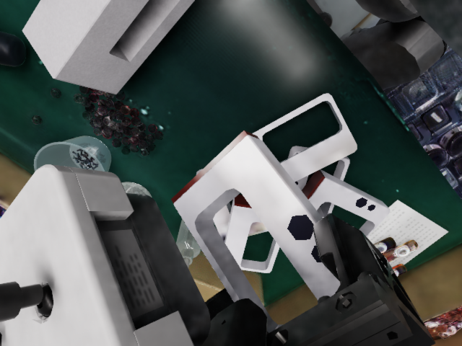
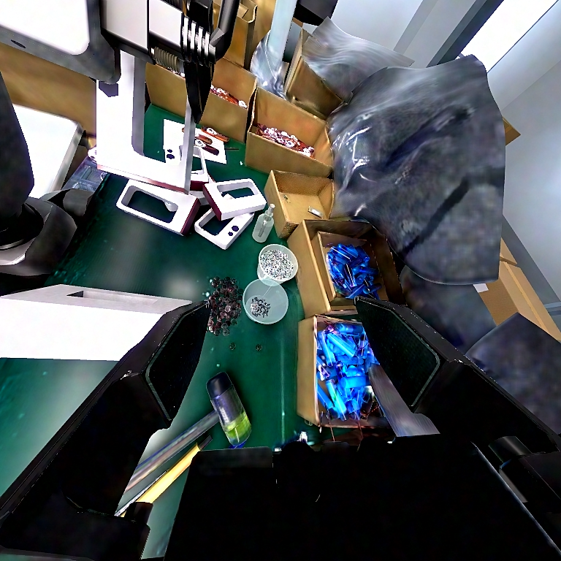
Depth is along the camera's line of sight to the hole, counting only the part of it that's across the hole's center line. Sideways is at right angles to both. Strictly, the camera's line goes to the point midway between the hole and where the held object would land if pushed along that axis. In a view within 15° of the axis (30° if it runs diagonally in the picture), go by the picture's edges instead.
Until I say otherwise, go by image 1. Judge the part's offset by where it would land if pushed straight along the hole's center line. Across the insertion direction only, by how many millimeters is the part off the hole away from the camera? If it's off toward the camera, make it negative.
-8.0 mm

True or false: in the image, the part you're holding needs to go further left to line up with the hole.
False

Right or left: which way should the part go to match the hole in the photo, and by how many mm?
Right, 22.7 mm

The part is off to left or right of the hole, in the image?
Left

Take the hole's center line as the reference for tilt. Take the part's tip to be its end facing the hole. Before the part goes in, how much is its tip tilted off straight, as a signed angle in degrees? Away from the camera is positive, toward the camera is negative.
+9°

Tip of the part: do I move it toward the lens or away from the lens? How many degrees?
Toward the lens, 9°
